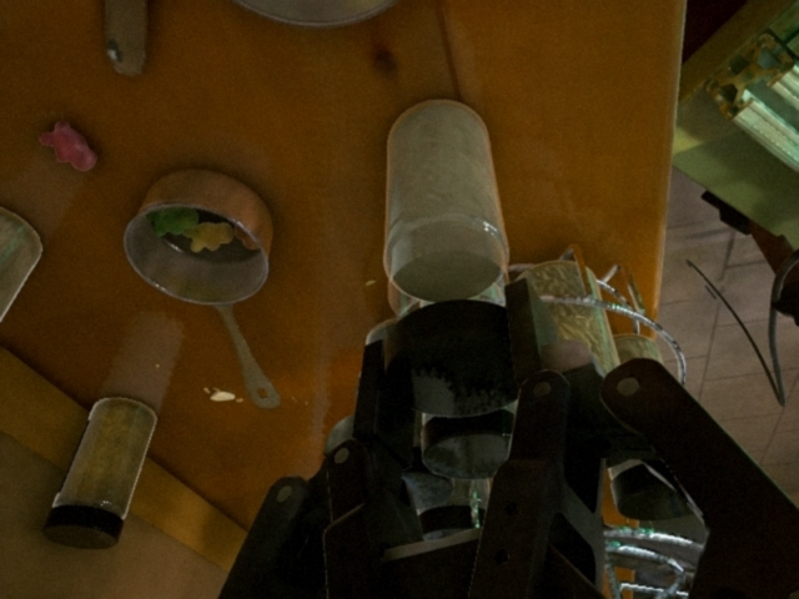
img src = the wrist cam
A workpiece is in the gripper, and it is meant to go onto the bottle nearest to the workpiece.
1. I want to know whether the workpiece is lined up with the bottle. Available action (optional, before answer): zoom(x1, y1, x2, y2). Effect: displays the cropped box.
zoom(330, 150, 590, 410)
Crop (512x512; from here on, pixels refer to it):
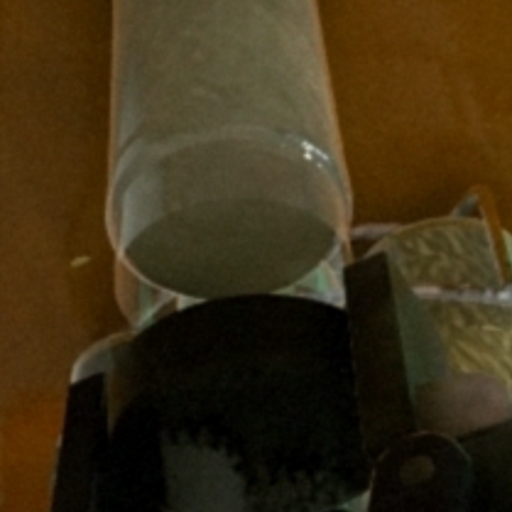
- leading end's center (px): (250, 386)
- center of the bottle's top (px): (229, 230)
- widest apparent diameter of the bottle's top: 215 px
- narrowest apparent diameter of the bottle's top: 150 px
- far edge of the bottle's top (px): (235, 300)
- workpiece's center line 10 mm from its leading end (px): (255, 439)
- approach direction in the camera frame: [0.01, -0.75, 0.66]
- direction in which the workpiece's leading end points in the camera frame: [-0.01, -0.75, 0.66]
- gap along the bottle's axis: 32.3 mm
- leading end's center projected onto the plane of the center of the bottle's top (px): (239, 240)

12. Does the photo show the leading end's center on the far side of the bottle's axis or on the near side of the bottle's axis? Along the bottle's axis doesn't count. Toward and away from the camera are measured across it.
far side

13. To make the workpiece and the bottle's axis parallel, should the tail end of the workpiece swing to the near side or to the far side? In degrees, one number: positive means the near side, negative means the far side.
0

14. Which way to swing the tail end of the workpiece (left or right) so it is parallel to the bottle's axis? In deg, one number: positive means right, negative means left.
-1

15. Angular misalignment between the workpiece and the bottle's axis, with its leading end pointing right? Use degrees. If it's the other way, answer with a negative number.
-1
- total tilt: 1°
